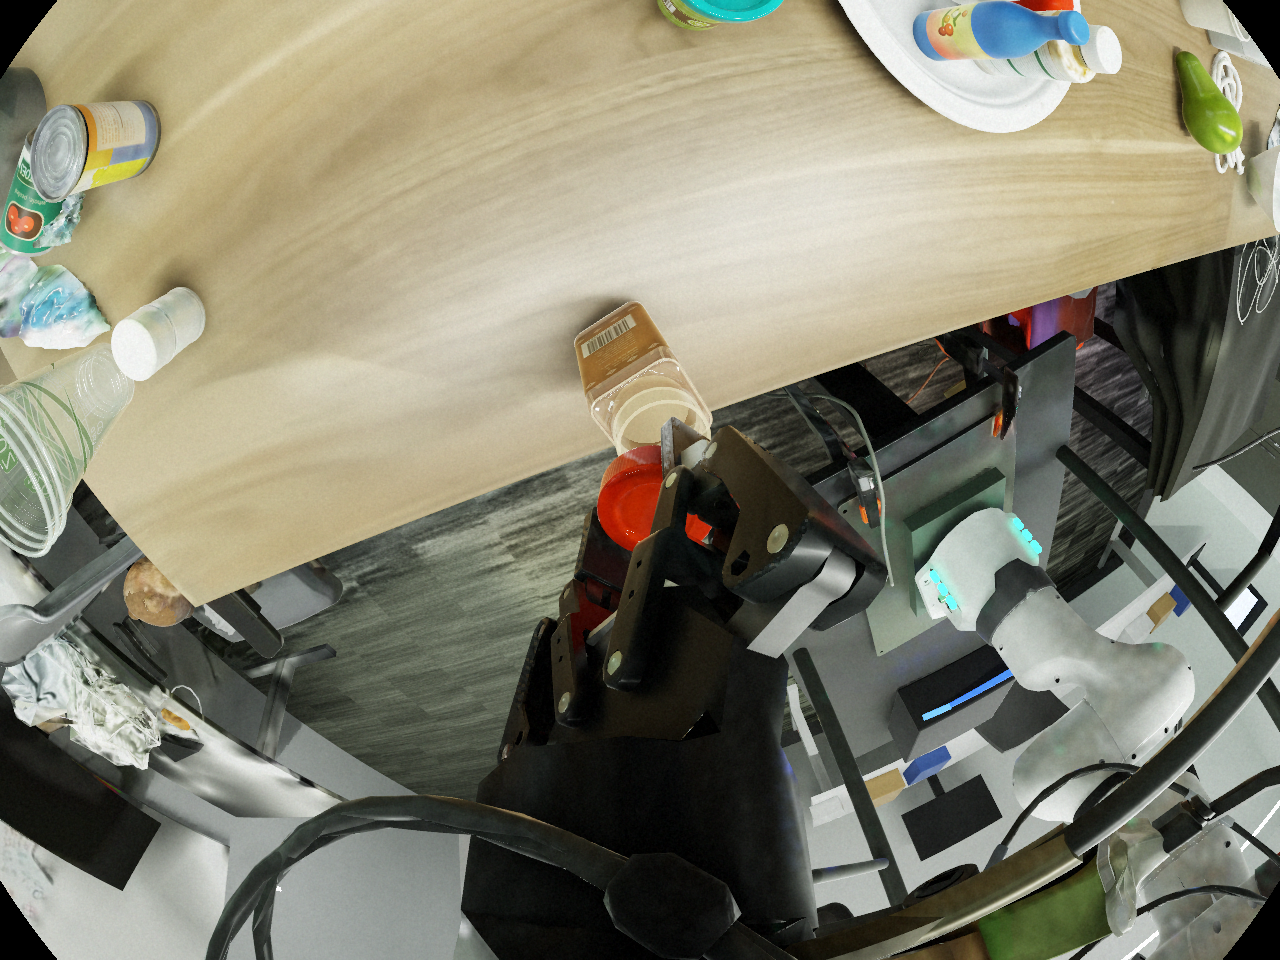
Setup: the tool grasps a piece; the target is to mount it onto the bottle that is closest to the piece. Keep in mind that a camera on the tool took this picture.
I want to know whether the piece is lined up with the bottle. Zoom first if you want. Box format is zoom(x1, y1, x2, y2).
zoom(540, 380, 760, 600)
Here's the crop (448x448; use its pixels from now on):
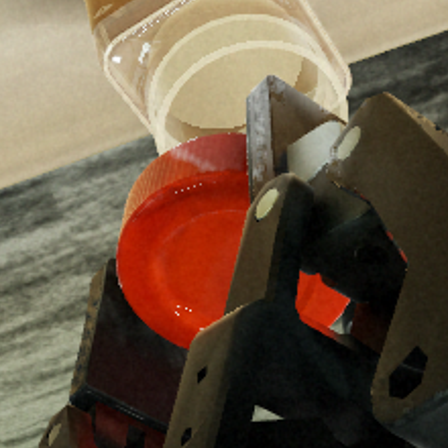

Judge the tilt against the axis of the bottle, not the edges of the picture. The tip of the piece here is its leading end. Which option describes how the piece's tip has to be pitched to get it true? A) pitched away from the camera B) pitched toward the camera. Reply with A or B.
B

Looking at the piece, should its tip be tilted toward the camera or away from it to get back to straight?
toward

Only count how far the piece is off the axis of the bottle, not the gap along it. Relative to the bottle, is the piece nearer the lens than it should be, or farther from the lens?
Farther

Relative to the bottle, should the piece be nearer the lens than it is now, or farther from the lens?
Nearer

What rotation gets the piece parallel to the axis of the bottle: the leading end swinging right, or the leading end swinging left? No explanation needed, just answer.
Left

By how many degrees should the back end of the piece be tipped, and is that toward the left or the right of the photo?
12.4°, toward the right.

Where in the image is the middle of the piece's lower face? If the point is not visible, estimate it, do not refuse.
[238, 228]

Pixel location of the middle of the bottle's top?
[253, 127]

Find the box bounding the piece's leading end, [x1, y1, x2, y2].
[124, 131, 353, 314]

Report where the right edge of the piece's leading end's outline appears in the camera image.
[350, 201]

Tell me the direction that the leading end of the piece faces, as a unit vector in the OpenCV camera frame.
[0.06, -0.57, 0.82]

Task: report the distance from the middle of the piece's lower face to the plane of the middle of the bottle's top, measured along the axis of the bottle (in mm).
7.6 mm

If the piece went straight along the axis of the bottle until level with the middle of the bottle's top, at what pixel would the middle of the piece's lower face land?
[231, 205]

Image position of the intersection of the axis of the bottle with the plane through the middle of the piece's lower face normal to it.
[262, 148]
